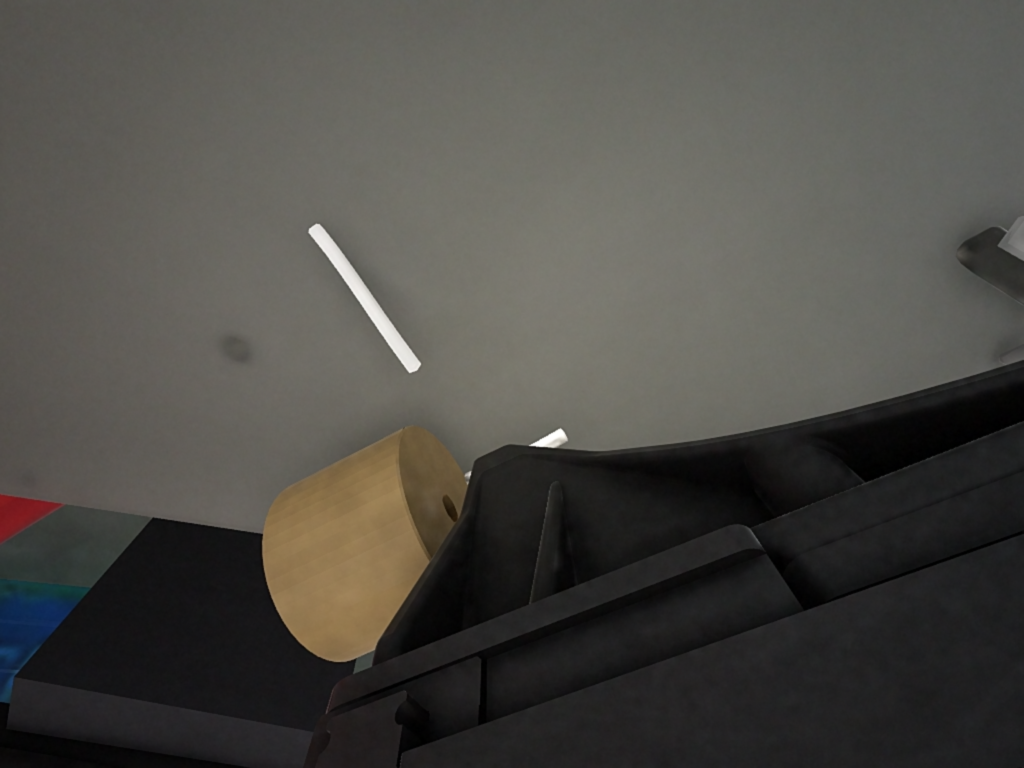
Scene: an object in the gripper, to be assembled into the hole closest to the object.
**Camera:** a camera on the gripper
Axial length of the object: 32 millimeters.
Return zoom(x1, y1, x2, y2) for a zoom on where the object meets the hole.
zoom(390, 420, 500, 530)
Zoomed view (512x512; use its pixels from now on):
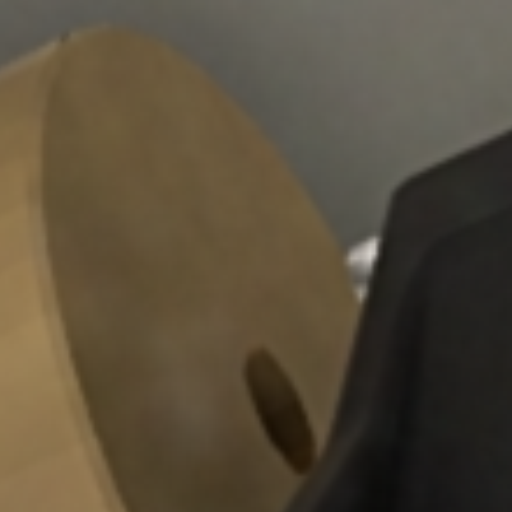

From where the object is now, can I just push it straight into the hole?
No. Swing the object's back end 5.8 degrees away from the camera, pivoting on its leading end. Move the object 5.1 mm down in the image and 1.8 mm towards the camera. Then push it straight in.
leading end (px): (360, 279)
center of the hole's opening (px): (280, 409)
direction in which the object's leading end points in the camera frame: [-0.87, 0.44, 0.23]
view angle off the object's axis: 67.2 degrees
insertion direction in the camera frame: [-0.89, 0.45, 0.13]
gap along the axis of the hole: 7.5 mm
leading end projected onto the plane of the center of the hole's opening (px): (256, 329)
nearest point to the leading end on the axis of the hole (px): (386, 359)
